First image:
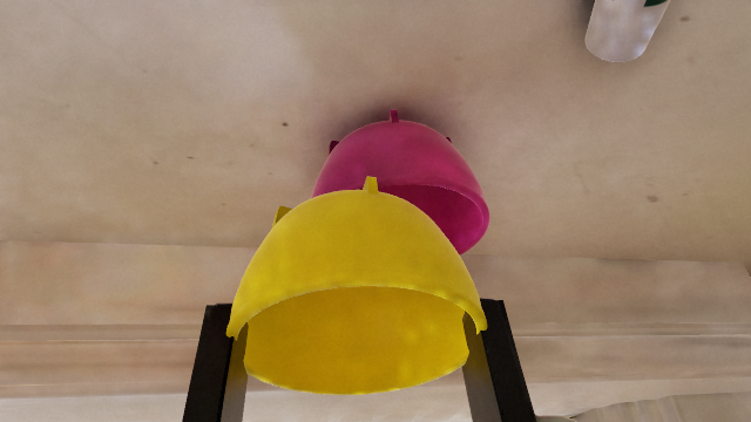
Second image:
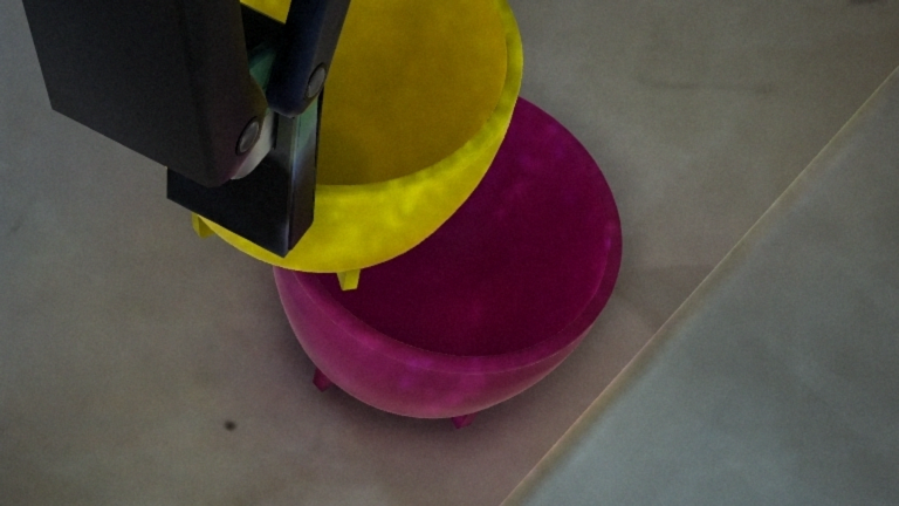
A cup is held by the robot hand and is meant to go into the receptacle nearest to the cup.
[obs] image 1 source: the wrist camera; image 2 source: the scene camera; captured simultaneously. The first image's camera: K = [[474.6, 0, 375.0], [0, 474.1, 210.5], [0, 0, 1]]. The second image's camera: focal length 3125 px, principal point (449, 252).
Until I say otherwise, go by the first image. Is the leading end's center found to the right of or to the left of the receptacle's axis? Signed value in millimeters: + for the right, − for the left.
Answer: -13.2
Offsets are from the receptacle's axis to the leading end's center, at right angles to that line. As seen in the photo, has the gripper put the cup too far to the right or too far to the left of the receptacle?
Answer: It has put it too far to the left.
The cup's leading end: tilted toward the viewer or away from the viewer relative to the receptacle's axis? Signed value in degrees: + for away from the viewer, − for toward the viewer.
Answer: 7.5
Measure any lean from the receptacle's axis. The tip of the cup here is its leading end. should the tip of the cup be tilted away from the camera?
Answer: no
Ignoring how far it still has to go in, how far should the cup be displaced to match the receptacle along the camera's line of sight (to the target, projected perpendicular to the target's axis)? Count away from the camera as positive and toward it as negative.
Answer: +21.0 mm
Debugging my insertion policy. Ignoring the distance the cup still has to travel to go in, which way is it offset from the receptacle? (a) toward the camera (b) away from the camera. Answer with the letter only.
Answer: a
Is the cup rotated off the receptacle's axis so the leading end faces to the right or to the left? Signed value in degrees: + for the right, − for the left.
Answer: 0.2
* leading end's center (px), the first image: (353, 231)
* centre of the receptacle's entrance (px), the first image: (398, 234)
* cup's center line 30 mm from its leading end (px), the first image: (358, 332)
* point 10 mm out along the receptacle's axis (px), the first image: (401, 262)
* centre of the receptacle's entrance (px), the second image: (451, 215)
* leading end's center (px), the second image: (316, 181)
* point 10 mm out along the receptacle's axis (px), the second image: (465, 181)
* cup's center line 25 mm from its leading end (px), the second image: (326, 82)
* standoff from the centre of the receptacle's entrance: 9.9 mm
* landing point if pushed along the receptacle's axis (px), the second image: (305, 215)
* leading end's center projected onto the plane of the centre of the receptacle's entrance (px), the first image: (352, 201)
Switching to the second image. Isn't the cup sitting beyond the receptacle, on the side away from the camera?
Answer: No
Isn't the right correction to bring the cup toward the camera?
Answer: No
